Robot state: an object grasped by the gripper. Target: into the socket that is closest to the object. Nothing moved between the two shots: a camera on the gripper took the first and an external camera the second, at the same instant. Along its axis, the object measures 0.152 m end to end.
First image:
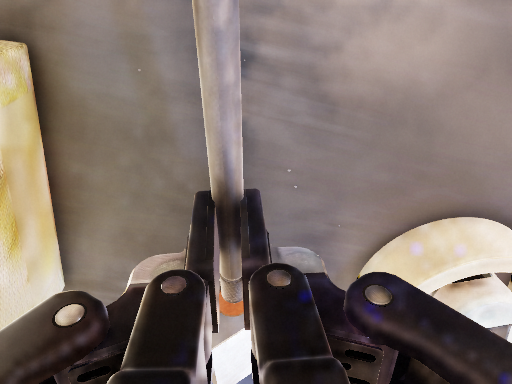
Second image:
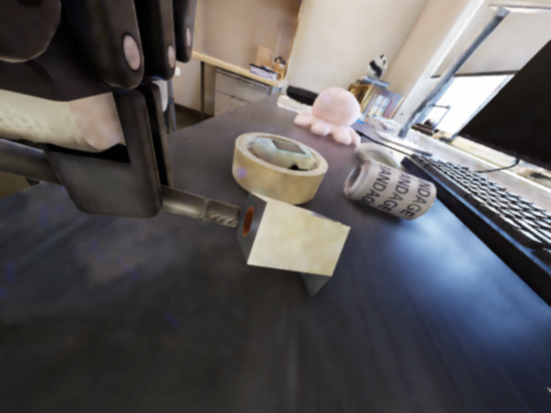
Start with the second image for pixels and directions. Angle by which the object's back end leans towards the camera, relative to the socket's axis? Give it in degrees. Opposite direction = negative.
-1
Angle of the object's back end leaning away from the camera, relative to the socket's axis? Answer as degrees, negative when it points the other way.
1
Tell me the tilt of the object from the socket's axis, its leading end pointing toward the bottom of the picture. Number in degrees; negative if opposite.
1
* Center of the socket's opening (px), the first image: (233, 300)
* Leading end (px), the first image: (233, 294)
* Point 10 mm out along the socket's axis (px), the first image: (231, 285)
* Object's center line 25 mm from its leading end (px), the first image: (231, 252)
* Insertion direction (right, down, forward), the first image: [0.01, 0.75, 0.67]
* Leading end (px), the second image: (238, 217)
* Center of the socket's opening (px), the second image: (247, 220)
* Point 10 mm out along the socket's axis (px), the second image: (225, 215)
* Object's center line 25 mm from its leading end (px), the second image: (175, 200)
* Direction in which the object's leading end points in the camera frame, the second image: [0.88, 0.28, 0.38]
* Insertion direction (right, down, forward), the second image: [0.88, 0.27, 0.39]
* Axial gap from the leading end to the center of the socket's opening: 4.6 mm
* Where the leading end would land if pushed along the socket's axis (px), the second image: (248, 219)
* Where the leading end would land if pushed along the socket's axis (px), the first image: (234, 301)
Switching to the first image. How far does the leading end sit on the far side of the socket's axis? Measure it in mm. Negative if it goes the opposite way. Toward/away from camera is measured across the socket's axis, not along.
-0.3
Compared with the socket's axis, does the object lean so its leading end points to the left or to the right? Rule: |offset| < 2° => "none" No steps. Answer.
none
